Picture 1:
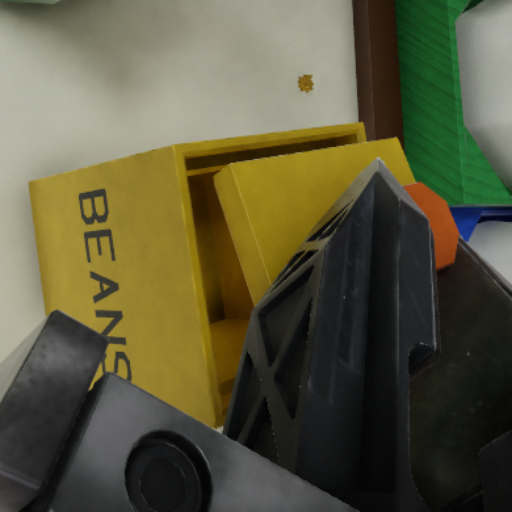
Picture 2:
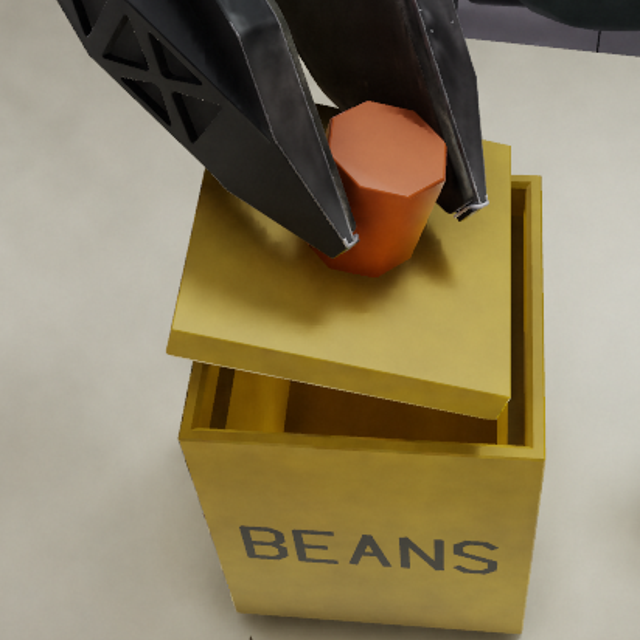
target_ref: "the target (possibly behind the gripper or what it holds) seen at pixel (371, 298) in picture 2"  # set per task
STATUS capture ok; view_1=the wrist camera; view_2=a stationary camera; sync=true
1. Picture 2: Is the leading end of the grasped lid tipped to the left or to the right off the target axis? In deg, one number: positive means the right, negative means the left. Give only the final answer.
-16
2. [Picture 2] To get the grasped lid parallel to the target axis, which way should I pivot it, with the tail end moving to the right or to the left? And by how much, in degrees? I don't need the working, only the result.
Left, 16°
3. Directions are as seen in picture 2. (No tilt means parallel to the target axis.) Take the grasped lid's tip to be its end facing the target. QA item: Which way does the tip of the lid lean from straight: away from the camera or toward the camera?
The tip leans 2° away from the camera.
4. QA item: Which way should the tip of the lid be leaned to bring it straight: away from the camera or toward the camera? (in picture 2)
The tip should be leaned 2° toward the camera.
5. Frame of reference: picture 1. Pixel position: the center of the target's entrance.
(300, 253)
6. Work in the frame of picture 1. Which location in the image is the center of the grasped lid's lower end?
(339, 267)
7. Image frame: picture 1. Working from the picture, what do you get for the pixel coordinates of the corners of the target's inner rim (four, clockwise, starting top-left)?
(184, 154), (359, 130), (394, 333), (223, 414)
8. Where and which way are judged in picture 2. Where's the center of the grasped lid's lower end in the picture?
(344, 260)
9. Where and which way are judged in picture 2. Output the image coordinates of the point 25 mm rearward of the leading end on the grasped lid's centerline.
(386, 151)
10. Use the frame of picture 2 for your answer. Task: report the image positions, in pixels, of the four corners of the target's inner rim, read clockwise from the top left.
(240, 175), (528, 183), (530, 446), (193, 427)
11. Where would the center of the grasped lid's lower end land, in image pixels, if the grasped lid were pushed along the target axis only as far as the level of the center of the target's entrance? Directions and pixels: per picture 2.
(348, 300)
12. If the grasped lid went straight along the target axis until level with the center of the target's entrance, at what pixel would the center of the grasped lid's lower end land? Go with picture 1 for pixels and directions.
(305, 269)
